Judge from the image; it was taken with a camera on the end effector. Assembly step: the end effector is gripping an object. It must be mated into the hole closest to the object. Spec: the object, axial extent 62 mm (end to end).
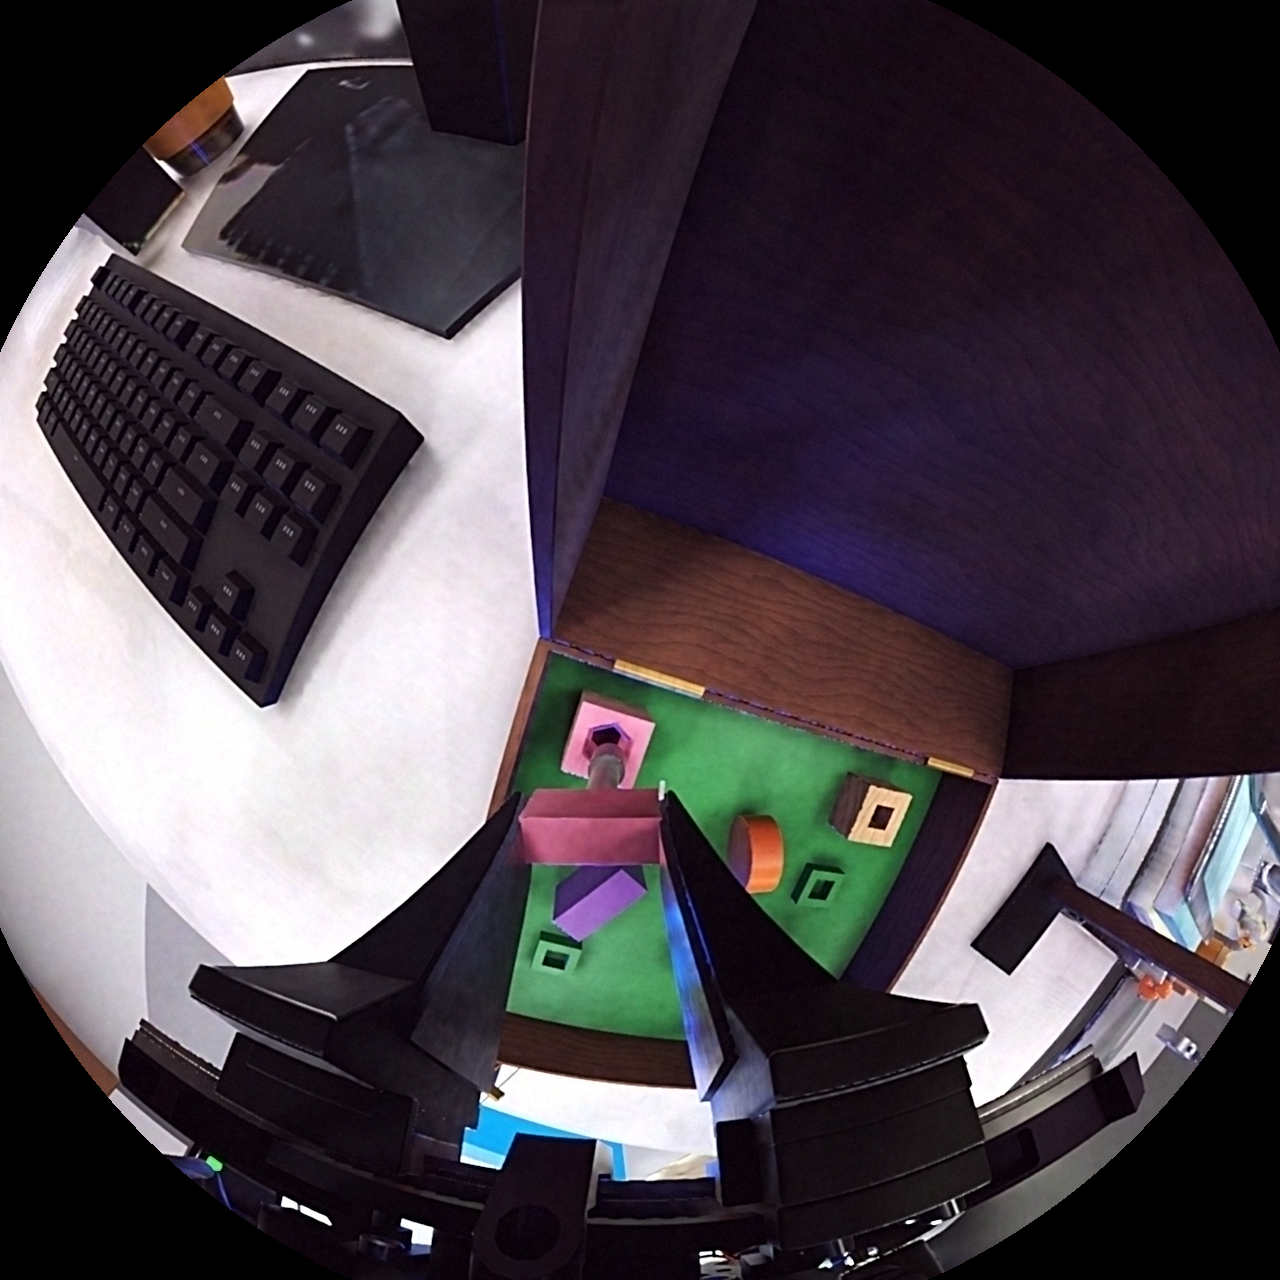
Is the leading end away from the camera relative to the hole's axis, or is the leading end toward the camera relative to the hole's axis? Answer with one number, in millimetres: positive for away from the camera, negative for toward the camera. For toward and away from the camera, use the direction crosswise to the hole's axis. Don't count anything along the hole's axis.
1.9
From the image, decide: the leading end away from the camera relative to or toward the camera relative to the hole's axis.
away
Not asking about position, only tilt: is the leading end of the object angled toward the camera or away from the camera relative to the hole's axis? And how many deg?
away, 2 degrees
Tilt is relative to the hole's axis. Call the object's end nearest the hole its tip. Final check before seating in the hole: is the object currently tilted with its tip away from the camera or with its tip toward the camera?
It is tilted with its tip 2° away from the camera.
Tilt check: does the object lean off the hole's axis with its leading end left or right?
right
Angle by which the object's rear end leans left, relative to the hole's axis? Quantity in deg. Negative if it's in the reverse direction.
6
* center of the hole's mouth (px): (607, 747)
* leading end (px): (609, 759)
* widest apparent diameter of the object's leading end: 34 px
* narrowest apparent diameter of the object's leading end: 32 px
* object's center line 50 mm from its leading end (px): (595, 820)
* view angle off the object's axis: 17 degrees
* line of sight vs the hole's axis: 17 degrees
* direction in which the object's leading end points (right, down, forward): [0.00, -0.05, 1.00]
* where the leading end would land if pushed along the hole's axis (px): (608, 752)
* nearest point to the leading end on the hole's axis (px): (608, 753)
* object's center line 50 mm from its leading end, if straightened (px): (618, 823)
